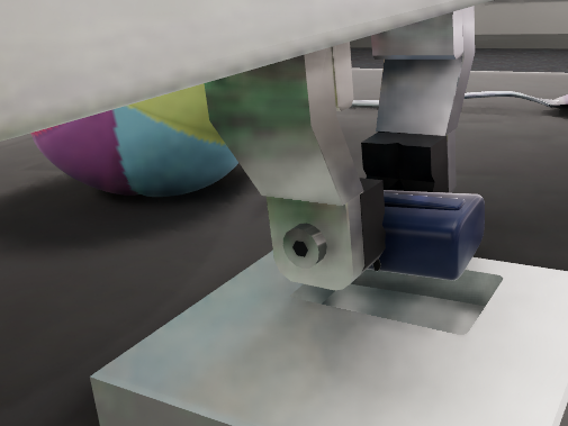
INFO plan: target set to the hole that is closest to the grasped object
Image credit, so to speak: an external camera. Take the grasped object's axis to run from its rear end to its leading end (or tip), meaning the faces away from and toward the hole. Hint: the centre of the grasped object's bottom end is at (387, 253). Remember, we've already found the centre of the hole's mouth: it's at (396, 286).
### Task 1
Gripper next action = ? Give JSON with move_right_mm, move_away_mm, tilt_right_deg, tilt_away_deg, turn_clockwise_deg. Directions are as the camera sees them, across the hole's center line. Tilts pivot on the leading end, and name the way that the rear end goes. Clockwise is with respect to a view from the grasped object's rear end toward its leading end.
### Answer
{"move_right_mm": 1.6, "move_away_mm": -5.8, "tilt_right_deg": 0, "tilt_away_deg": 0, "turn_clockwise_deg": 4}
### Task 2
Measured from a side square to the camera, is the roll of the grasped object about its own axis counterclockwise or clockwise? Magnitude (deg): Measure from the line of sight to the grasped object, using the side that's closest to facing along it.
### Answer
clockwise, 22 deg
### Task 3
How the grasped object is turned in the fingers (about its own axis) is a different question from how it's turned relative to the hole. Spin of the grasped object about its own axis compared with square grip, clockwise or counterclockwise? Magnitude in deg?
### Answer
counterclockwise, 6 deg
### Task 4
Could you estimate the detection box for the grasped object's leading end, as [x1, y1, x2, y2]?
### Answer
[290, 229, 481, 284]
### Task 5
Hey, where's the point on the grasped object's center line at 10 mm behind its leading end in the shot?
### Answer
(385, 211)
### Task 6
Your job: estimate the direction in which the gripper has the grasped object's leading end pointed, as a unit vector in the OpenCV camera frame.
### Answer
[0.07, 0.95, 0.29]
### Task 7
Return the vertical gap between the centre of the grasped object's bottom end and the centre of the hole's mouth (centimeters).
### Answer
0.54 cm
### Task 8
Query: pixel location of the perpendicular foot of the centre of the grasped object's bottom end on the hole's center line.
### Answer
(395, 264)
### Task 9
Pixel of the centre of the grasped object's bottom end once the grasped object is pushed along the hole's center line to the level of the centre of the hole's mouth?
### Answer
(388, 275)
